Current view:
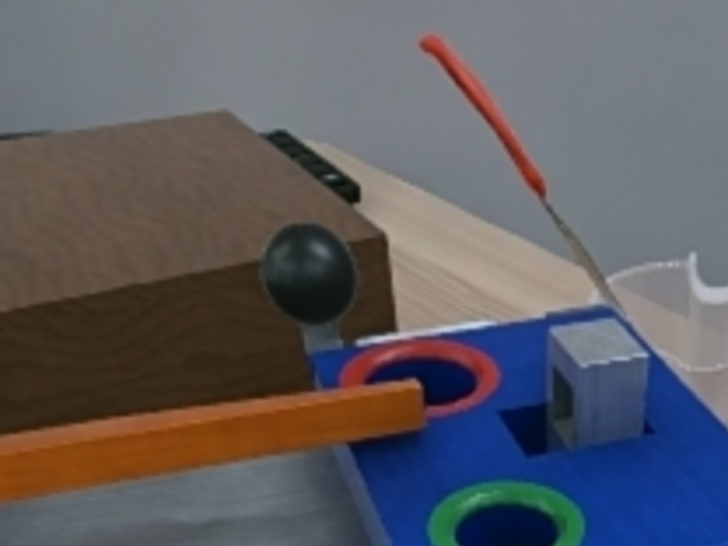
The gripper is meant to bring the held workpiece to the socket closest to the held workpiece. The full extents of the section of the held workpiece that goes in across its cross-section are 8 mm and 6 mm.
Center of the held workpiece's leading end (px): x=422, y=403
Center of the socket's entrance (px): x=563, y=406
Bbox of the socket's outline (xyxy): [553, 366, 573, 445]
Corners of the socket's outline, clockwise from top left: x=554, y=366, x=573, y=390, x=571, y=445, x=553, y=420
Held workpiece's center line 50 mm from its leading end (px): x=143, y=450
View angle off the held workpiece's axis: 78 deg
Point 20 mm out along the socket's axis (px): x=464, y=423
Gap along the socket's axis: 26 mm
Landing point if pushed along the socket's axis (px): x=554, y=381

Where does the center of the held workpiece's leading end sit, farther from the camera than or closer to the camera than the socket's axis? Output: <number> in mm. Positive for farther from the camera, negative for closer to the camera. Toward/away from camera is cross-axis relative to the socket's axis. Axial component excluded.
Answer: +3

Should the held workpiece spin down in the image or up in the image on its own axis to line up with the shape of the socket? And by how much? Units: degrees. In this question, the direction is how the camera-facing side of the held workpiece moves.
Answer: Hard to tell from this view: probably between 7 deg up and 29 deg down. I'd look again from closer, or from another side.

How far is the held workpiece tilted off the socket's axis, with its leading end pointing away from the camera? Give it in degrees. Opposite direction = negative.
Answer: +1
